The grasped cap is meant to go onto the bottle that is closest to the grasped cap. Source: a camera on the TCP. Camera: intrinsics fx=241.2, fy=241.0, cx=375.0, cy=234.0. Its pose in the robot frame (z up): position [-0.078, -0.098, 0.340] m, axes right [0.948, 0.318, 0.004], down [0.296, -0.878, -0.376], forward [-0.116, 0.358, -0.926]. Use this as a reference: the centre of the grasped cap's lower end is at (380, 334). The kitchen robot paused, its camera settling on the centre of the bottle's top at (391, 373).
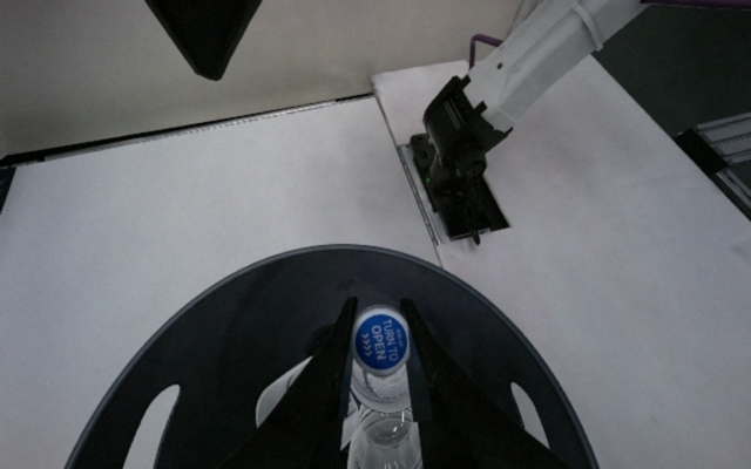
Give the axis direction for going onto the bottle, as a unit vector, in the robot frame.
[0.00, 0.00, -1.00]
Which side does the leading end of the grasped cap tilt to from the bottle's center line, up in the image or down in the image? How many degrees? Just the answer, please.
Up, 10°
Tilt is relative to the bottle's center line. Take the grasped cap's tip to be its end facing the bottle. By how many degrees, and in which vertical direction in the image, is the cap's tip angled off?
10° up
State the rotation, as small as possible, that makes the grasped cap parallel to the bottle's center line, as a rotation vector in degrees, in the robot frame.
[-9, -4, 0]
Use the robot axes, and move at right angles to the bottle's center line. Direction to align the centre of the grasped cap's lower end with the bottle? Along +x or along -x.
+x
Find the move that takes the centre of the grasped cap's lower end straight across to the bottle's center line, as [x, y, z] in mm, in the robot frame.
[11.8, -16.4, 0.0]
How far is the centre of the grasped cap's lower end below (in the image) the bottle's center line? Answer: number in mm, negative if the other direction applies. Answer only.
-19.2
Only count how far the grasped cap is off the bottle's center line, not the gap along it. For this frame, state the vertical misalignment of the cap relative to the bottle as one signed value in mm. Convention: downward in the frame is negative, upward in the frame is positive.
+19.2 mm
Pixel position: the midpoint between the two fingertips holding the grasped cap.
(379, 295)
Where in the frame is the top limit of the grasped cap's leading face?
(380, 304)
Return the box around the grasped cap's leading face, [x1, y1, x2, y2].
[351, 304, 408, 366]
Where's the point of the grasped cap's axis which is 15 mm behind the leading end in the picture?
(381, 340)
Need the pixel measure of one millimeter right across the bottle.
1.9
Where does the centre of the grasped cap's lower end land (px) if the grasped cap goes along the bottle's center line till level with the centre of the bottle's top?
(379, 334)
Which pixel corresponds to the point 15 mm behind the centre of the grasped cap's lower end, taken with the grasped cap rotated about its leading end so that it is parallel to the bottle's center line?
(380, 334)
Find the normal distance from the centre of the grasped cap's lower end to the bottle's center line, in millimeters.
20.1 mm
